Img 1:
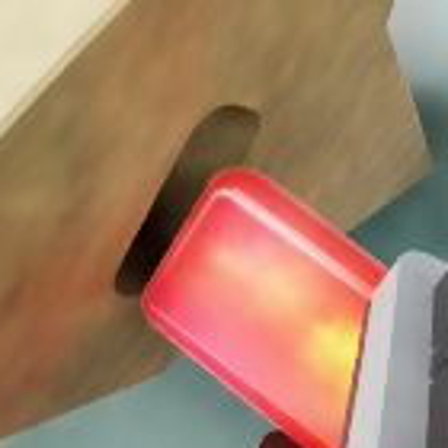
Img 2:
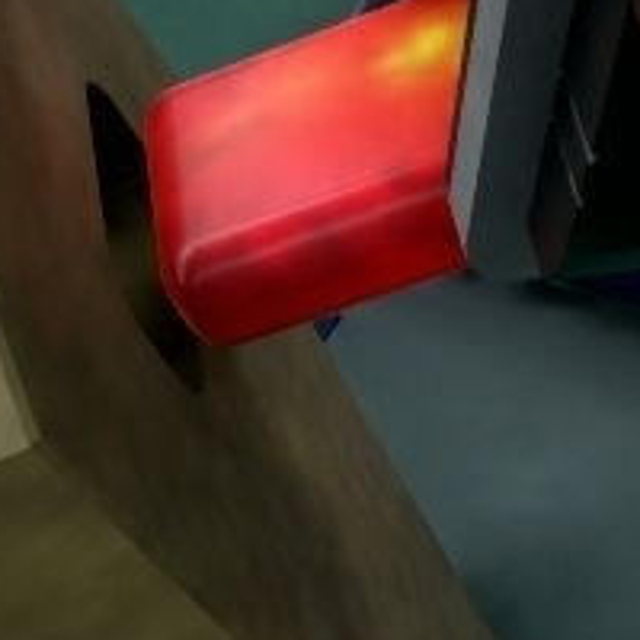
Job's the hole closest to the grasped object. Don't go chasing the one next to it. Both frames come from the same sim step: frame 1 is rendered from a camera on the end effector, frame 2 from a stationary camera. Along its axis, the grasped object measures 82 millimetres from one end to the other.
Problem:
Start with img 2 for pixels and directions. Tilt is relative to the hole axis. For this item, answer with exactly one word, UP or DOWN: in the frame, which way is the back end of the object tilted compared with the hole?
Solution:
DOWN
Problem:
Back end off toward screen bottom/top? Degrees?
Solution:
Toward screen bottom, 6°
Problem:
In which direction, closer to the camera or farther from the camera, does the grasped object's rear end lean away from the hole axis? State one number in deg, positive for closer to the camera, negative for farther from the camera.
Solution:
-4
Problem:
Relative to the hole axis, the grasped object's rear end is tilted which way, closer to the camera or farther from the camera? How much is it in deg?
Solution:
4° farther
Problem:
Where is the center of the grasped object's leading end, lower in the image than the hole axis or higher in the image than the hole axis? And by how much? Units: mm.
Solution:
0.3 mm lower
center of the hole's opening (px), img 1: x=186, y=206
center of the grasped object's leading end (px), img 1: x=182, y=233
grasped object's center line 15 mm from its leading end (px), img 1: x=278, y=310
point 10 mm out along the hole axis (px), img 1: x=244, y=257
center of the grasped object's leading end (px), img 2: x=160, y=227
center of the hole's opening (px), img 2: x=143, y=232
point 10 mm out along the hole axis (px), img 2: x=248, y=179
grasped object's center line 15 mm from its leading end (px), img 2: x=333, y=164
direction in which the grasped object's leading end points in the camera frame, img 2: [-0.91, 0.30, 0.30]
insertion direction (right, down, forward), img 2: [-0.84, 0.38, 0.38]
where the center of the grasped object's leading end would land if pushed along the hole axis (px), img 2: x=136, y=239
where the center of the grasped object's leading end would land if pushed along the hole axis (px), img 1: x=170, y=222
